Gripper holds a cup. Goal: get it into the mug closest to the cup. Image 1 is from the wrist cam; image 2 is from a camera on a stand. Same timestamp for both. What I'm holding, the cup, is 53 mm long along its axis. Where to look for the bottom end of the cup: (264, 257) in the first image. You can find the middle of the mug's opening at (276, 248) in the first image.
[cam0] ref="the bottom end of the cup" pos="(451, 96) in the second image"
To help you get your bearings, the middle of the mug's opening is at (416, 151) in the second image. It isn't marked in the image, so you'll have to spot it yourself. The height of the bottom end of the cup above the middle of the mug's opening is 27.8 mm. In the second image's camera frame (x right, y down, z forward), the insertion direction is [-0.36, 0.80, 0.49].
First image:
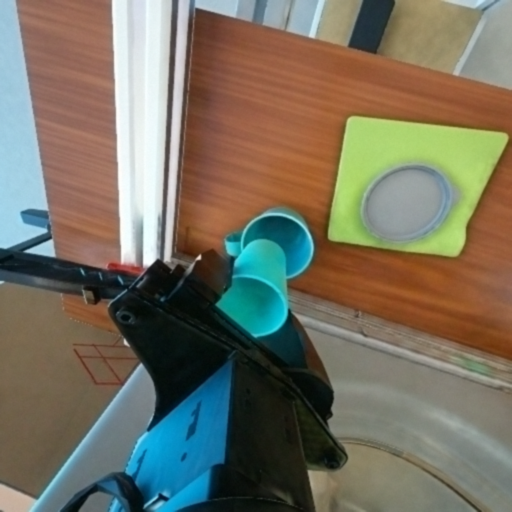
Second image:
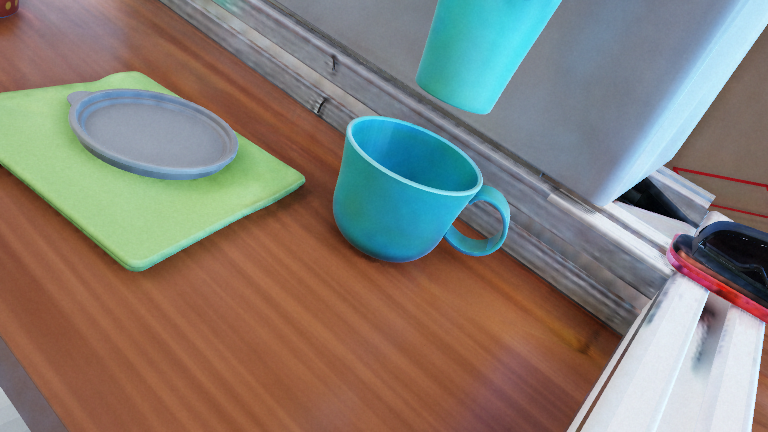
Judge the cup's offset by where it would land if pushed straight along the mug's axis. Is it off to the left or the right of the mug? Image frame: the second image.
right
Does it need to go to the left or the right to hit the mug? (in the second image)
left
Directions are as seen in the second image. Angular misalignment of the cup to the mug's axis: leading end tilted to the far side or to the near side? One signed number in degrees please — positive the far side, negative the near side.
-3
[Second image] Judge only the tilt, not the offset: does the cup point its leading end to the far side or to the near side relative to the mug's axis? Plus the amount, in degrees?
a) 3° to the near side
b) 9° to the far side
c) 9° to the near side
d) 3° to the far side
a
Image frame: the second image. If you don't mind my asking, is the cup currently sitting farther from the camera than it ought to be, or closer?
closer
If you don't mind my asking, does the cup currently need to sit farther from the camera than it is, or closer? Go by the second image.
farther
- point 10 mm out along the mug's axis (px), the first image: (274, 254)
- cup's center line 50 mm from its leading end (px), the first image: (249, 304)
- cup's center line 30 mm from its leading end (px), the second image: (488, 16)
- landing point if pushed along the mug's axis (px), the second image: (422, 160)
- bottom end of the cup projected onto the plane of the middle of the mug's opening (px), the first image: (270, 242)
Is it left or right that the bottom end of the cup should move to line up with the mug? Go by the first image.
right
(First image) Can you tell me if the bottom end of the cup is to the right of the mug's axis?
no
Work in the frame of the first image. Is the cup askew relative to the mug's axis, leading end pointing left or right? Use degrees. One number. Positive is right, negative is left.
-2
